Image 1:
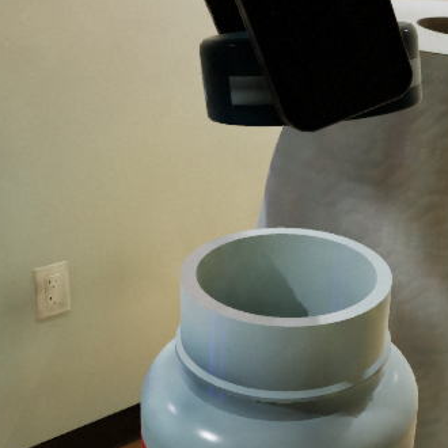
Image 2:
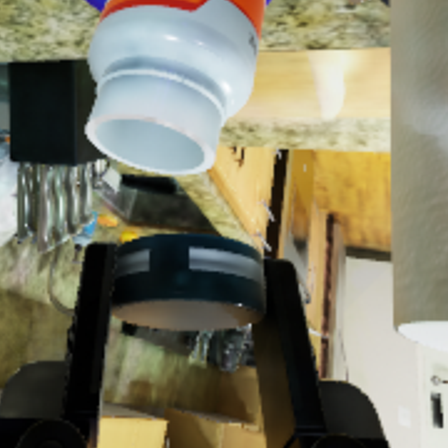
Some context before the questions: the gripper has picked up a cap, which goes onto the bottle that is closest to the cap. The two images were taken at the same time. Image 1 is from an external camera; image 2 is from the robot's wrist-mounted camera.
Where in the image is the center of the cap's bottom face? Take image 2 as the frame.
(187, 258)
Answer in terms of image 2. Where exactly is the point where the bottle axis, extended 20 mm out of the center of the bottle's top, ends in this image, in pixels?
(130, 218)
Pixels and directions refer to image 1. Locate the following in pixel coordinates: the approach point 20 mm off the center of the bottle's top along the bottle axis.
(292, 162)
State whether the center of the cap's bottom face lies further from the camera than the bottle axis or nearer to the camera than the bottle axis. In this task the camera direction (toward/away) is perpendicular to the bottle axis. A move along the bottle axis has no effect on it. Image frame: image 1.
Further
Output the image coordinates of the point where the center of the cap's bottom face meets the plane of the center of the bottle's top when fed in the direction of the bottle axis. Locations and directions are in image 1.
(309, 228)
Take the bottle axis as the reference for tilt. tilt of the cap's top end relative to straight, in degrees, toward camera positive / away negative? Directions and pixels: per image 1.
-8°
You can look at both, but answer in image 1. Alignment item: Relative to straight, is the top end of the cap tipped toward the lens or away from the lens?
The top end is tipped 8° away from the lens.
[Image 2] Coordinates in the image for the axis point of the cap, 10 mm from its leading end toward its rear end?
(186, 299)
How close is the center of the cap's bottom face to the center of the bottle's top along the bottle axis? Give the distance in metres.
0.0244 m
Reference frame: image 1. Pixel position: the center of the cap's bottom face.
(316, 107)
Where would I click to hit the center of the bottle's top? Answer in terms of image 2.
(149, 147)
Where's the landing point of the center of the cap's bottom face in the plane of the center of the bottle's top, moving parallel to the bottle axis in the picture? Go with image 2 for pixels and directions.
(204, 171)
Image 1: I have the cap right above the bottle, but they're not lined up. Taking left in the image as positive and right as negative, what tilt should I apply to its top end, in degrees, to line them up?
-8°
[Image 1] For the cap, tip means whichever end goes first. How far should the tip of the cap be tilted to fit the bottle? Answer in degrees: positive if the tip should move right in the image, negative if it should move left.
-8°
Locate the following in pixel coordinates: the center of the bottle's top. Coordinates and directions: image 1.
(288, 271)
